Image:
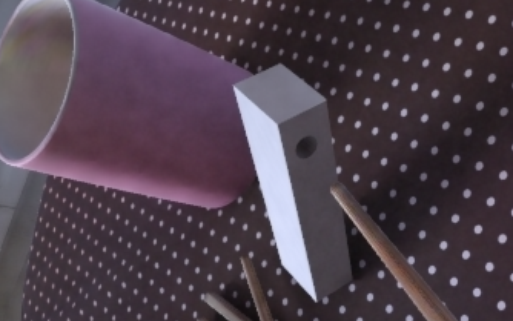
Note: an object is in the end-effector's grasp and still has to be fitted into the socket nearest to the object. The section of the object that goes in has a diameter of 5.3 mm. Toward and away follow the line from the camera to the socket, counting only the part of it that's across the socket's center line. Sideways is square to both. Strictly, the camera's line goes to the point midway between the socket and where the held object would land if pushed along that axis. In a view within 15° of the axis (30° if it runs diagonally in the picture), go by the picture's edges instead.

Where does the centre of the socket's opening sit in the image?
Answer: [306, 147]

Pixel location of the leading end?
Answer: [336, 187]

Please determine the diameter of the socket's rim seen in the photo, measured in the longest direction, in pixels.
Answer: 26

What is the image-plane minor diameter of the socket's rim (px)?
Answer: 18

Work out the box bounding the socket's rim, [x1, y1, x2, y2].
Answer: [295, 135, 317, 158]

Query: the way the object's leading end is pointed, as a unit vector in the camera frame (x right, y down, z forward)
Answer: [-0.49, -0.63, 0.60]

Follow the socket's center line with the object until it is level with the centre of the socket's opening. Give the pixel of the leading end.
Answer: [301, 156]

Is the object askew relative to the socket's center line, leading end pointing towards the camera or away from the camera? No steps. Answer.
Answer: away

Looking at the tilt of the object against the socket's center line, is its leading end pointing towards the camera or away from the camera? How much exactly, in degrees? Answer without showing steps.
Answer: 6° away

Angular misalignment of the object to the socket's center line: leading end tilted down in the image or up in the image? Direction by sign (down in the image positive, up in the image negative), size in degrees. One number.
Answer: -6

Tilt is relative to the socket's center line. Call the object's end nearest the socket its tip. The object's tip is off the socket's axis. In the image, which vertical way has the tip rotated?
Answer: Up
